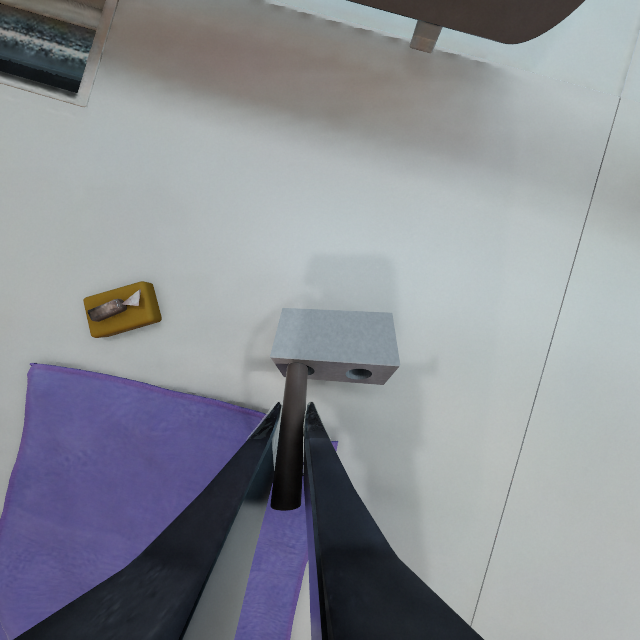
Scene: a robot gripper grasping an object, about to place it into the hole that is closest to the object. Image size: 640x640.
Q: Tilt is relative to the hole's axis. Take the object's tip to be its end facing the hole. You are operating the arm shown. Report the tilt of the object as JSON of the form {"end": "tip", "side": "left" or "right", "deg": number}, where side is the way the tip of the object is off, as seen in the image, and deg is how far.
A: {"end": "tip", "side": "left", "deg": 4}
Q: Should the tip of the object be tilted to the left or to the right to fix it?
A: The tip should be tilted to the right.
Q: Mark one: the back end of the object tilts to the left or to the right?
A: right
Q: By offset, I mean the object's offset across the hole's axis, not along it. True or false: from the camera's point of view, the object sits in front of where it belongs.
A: True
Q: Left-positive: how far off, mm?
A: 3 mm
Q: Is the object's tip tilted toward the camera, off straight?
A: No.
